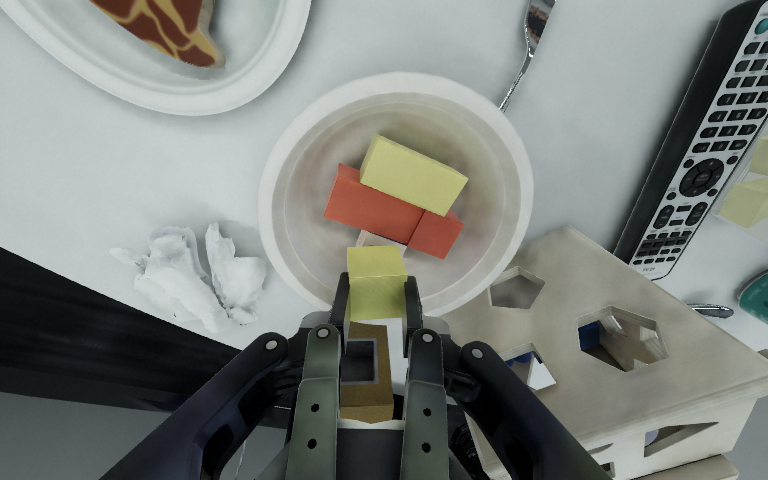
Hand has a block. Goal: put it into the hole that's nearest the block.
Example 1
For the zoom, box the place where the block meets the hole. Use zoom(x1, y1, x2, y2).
zoom(280, 200, 510, 430)
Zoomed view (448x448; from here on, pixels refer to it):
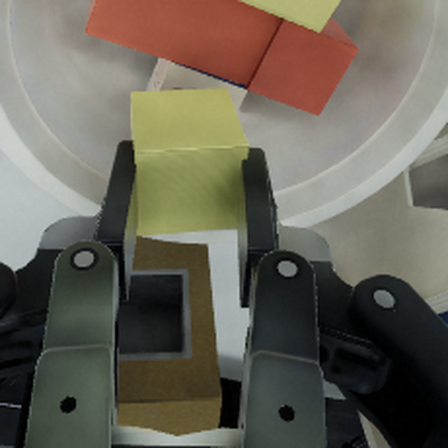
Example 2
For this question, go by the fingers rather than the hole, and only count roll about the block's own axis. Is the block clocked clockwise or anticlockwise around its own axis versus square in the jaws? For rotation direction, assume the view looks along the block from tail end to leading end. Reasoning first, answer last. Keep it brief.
Across its leading end, its midline runs from [134, 200] to [229, 193]
Square in the fingers, that would run from [134, 194] to [230, 199]
So it's rolled about 10° anticlockwise
Answer: anticlockwise
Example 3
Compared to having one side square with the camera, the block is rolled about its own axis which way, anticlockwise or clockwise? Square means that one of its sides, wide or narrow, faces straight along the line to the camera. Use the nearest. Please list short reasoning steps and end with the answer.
Across its leading end, its midline runs from [134, 200] to [229, 193]
Square to the camera, that would run from [134, 195] to [230, 198]
So it's rolled about 9° anticlockwise
Answer: anticlockwise
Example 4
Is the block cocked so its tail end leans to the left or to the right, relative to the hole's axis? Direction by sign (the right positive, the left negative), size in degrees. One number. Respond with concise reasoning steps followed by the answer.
Leading end at [182, 196]
20 mm back along its center line: [184, 145]
If it were straight, that would be at [184, 145]
The difference has a component of 0.1 px to the left
At about 3.43 px/mm, that's 0.1 / 3.43 = 0.0 mm
Its tail end leans asin(0.0 / 20) = 0° that way
Answer: 0
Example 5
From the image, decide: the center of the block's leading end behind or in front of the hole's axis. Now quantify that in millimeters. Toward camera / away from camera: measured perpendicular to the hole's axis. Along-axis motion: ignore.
0.9 mm in front
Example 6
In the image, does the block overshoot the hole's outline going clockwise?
No.
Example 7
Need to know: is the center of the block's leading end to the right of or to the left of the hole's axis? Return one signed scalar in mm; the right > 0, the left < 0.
13.9
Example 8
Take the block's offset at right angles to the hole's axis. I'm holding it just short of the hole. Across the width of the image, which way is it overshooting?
To the right.
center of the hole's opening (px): [139, 311]
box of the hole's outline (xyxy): [89, 274, 184, 354]
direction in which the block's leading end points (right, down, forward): [-0.05, 0.87, 0.50]
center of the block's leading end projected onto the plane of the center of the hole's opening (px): [177, 312]
